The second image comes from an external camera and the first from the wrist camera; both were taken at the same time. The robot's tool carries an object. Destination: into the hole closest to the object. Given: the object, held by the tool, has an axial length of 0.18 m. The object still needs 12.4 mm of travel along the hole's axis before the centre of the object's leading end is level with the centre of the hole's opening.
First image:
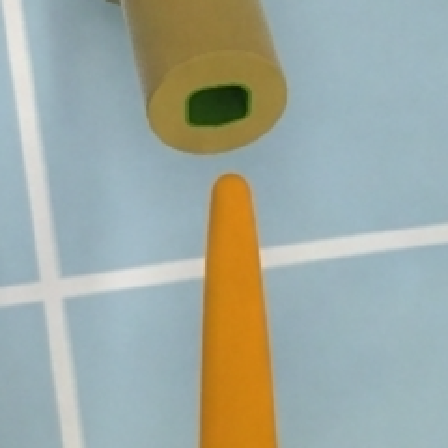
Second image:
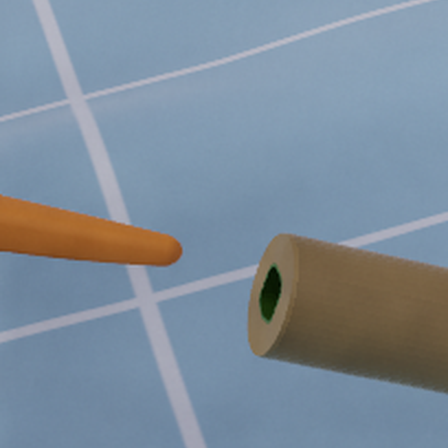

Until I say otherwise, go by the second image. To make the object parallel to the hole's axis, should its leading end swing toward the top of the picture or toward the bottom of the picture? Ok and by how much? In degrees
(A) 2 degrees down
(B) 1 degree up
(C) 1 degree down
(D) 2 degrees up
A

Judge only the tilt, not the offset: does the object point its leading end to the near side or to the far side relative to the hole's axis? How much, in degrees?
12 degrees to the near side

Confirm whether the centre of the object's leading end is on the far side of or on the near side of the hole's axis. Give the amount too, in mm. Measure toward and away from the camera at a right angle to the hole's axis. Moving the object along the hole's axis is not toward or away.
0.1 mm to the near side
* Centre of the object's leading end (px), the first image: (230, 175)
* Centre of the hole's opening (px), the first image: (218, 106)
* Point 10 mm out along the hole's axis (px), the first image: (235, 172)
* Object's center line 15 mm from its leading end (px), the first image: (233, 299)
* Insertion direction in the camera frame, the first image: [-0.14, -0.73, 0.67]
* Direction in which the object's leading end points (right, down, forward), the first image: [0.03, -0.81, 0.58]
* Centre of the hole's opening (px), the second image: (270, 294)
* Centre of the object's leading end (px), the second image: (182, 253)
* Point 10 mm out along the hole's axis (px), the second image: (195, 278)
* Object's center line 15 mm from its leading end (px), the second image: (62, 232)
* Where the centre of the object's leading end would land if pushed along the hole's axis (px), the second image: (274, 273)
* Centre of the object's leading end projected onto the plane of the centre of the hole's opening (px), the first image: (208, 92)

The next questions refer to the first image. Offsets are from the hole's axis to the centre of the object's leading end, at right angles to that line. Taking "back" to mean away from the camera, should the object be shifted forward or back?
back

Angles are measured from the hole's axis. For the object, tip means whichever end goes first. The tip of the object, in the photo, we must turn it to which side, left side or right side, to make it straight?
left

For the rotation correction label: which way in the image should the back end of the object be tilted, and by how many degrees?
Right, 11°
